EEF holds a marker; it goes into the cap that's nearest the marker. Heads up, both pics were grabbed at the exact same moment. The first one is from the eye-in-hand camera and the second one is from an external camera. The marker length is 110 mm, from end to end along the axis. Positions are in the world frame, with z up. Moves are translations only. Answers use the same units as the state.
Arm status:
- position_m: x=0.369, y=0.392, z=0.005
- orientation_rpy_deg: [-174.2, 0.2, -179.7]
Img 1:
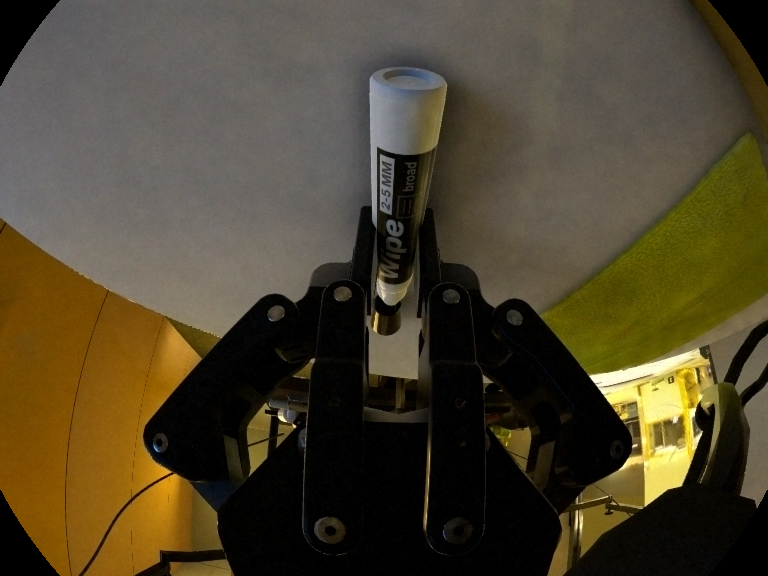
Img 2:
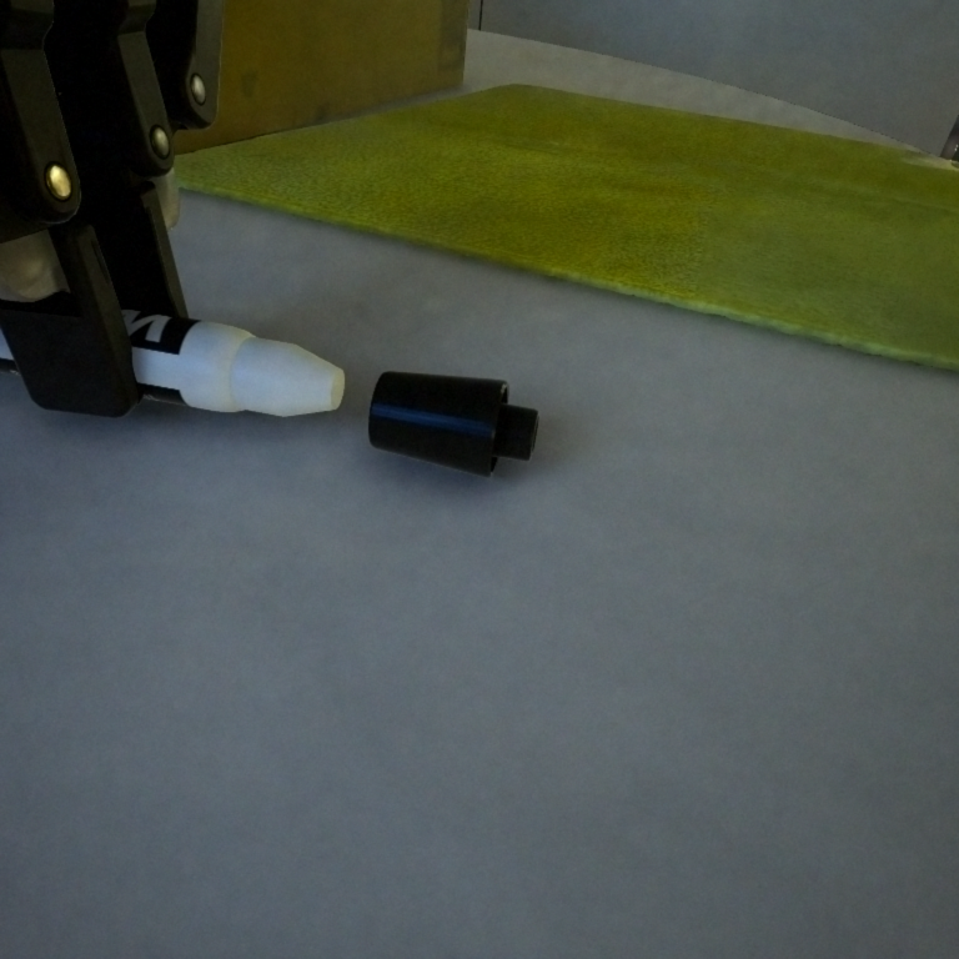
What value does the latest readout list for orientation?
[-174.2, 0.2, -179.7]

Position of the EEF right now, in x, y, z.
x=0.369, y=0.392, z=0.005
